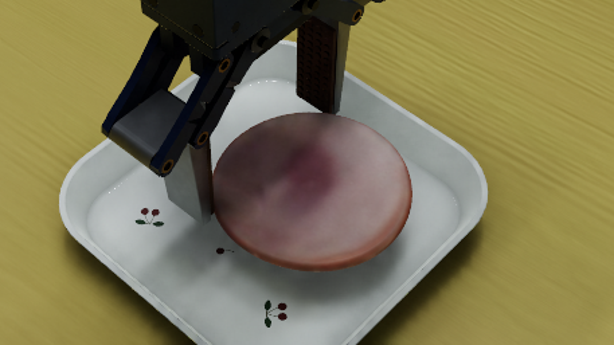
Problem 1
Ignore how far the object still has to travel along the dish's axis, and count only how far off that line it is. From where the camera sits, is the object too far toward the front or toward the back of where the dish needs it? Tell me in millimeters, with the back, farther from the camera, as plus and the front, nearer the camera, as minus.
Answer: -4.4 mm

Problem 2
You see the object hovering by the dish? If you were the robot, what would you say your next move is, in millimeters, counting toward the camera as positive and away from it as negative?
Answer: -4.4 mm

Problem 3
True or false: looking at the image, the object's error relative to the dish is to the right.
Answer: True

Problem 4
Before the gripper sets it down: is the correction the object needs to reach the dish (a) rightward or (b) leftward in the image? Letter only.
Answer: b

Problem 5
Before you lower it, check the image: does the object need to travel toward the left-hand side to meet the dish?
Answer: Yes
